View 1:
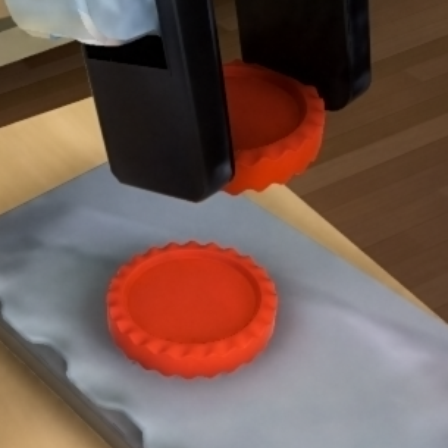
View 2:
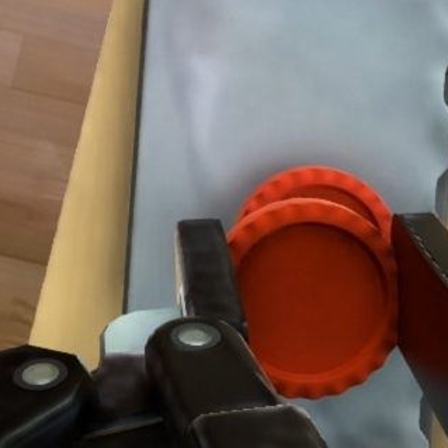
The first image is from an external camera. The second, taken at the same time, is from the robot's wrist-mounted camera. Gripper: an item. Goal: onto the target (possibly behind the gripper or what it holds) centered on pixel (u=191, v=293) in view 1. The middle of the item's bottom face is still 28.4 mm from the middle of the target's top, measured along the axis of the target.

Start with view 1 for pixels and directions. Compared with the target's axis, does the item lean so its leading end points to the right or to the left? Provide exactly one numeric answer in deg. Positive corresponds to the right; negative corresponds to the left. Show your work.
Leading end at [223, 140]
10 mm back along its center line: [226, 85]
If it were straight, that would be at [226, 85]
The difference has a component of 0.8 px to the left
At about 6.32 px/mm, that's 0.8 / 6.32 = 0.1 mm
Its tail end leans asin(0.1 / 10) = 1° that way, so its leading end points to the right
So: +1
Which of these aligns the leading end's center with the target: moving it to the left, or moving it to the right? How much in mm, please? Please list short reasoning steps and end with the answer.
Leading end at [223, 140], target at [191, 293]
Gap along the axis ≈ 28.4 mm
Pushed straight on, it lands at [214, 268]
Its miss has a component of 21.2 px to the right
Scale that way ≈ 5.27 px/mm
Offset = 21.2 / 5.27 = 4.0 mm
So: Left, 4.0 mm
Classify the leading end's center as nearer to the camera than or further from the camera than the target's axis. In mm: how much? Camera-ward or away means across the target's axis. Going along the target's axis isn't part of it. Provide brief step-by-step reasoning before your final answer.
View 1: leading end at [223, 140], target at [191, 293]
View 2: leading end at [301, 293], target at [317, 251]
Let g be the gap along the axis, d the offset away from view 1's camera, and s the offset to the right in view 1
s ≈ 4.0 mm
In view 1 it looks 25.8 mm out along the axis: 0.73 g + 0.68 d - 0.01 s = 25.8
In view 2 it looks 6.8 mm across the axis (down is positive): 0.99 d - 0.12 s = 6.8
Solving: g = 28.5 mm, d = 7.4 mm
So: Further, 7.4 mm
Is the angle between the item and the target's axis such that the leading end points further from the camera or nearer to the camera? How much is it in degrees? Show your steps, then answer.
If it were straight, the item would be seen about 57° from end-on
It's seen about 58° from end-on
Its tail end leans 58 - 57 = 1° further from the camera, so its leading end points nearer to the camera
So: Nearer, 1 degree
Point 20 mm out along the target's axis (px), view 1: [195, 207]
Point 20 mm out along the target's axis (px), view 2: [340, 272]
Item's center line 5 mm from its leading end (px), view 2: [307, 300]
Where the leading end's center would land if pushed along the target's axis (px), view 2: [275, 261]
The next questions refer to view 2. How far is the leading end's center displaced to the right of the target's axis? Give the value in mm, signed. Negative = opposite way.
-8.2
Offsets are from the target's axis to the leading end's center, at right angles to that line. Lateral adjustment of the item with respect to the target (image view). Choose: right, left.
Right
